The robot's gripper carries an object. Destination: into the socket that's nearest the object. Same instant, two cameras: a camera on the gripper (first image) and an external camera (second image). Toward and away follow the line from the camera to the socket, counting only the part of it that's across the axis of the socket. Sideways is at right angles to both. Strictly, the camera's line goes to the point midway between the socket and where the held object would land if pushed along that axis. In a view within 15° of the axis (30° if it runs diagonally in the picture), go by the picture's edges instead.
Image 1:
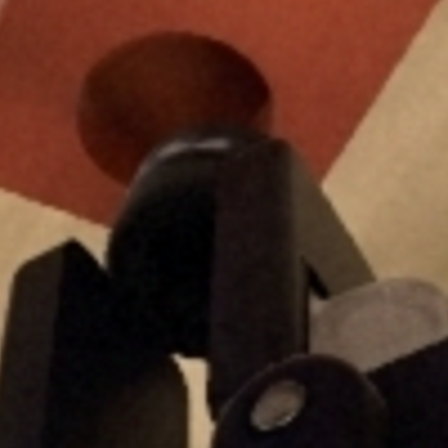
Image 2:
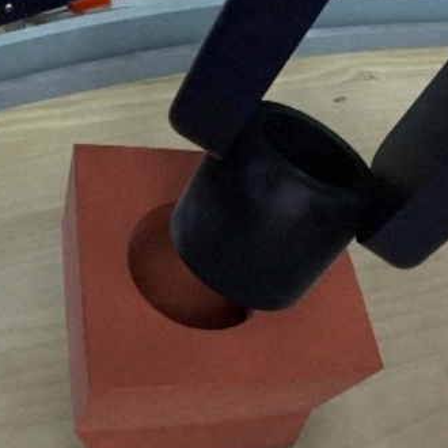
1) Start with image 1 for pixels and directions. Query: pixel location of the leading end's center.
(221,208)

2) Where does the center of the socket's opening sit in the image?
(175,118)

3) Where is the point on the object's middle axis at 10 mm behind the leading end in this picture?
(210,248)

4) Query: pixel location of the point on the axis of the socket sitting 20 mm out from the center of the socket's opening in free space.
(168,227)

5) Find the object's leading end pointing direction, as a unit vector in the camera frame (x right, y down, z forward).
[0.09, -0.32, 0.94]

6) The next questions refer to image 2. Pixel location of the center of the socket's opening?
(201,260)

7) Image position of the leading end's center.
(242,248)

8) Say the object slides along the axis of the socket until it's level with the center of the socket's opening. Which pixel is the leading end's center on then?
(209,295)

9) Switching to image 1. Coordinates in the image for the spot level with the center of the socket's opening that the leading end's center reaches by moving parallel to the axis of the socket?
(223,135)

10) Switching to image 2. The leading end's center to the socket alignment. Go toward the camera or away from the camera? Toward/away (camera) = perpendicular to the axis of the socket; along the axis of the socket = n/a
Away

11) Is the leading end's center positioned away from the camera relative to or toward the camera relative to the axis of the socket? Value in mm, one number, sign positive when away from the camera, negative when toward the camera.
-5

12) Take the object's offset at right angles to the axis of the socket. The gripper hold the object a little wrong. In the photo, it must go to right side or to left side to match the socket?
Left side

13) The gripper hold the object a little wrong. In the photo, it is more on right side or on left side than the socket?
Right side

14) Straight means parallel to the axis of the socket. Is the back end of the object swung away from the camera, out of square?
Yes

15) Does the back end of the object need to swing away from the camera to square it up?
No

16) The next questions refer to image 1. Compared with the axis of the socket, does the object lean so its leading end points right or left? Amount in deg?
6 deg right

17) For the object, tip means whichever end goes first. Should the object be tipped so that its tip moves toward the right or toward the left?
Its tip should move toward the left.
